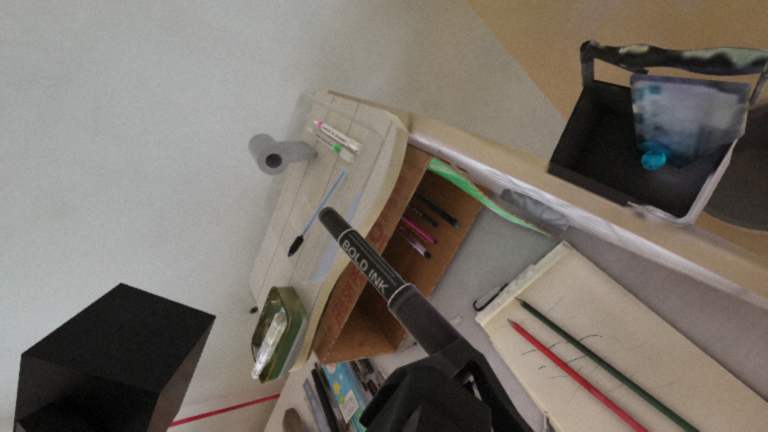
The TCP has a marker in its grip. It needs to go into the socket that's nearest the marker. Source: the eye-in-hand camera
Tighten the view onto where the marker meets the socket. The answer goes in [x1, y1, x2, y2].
[250, 90, 440, 280]
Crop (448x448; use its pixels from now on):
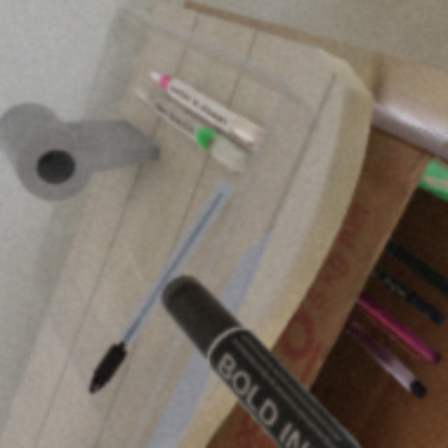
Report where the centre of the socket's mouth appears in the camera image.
[56, 167]
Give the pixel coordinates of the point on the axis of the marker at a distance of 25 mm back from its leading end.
[217, 333]
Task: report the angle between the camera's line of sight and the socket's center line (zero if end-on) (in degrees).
23
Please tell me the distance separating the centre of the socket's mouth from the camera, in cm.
36.2 cm
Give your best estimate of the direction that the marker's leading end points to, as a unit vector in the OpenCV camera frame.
[-0.61, -0.55, 0.56]
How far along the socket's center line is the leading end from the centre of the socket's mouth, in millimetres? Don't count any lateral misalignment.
Can't tell exactly at this size: roughly 118 to 156 mm. A closer look would settle it.
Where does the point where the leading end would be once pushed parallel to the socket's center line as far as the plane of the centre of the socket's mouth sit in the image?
[59, 150]
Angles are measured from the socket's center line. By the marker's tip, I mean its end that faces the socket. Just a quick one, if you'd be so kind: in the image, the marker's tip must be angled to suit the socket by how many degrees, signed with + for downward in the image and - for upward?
+9°
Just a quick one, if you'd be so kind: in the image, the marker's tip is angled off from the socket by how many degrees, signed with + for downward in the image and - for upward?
-9°
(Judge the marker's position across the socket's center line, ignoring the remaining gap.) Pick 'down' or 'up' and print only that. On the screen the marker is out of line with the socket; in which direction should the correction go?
down
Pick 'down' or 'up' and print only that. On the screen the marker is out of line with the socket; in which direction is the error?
up
